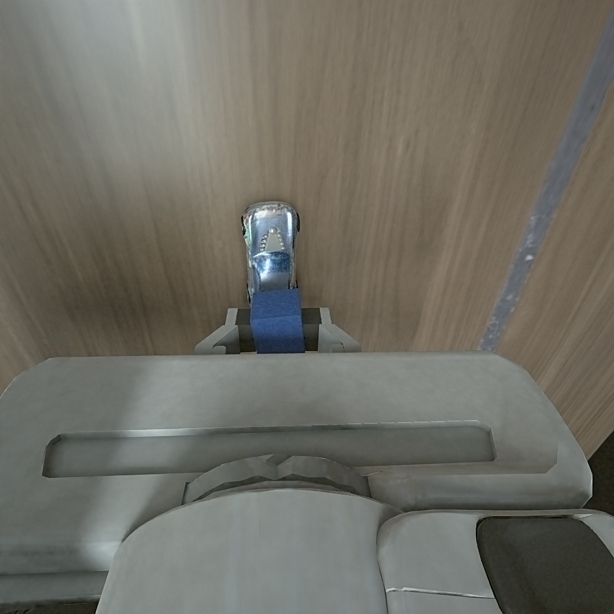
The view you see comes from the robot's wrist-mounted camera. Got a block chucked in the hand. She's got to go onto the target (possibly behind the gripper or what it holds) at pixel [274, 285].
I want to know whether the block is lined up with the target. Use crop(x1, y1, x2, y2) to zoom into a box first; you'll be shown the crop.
crop(230, 230, 360, 360)
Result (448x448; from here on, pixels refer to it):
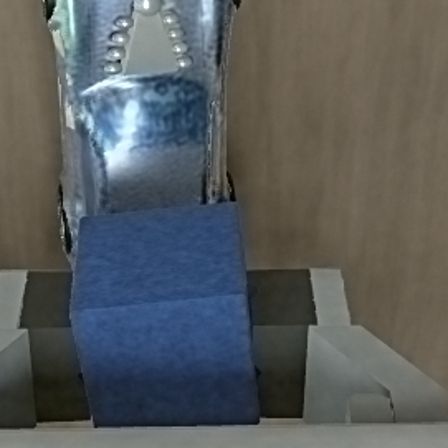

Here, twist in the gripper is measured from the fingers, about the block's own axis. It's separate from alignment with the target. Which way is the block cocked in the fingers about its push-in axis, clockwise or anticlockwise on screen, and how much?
anticlockwise, 7°

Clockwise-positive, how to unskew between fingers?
+7°

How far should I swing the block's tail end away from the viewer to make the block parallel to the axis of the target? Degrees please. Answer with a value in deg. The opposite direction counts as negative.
3

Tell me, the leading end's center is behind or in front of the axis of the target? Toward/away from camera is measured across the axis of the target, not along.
In front

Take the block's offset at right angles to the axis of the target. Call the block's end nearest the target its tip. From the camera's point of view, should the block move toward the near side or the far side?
Toward the far side.

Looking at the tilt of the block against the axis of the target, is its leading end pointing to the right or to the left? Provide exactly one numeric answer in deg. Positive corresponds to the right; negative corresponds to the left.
9

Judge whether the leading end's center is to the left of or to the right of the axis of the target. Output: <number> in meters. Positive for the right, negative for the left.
-0.0014

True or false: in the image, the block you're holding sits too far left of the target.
True

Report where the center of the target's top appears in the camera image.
[155, 193]

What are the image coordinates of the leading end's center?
[168, 271]

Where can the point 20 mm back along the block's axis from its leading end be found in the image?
[168, 350]

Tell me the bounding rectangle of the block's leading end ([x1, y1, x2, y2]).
[78, 199, 252, 339]

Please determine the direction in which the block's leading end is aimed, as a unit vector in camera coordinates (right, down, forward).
[-0.06, -0.58, 0.81]

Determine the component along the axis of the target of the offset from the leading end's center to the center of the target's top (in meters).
0.0259 m

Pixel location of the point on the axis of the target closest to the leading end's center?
[180, 281]

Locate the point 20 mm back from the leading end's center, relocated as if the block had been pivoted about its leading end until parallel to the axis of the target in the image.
[190, 351]

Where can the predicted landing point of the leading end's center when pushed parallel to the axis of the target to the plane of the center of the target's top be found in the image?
[144, 184]
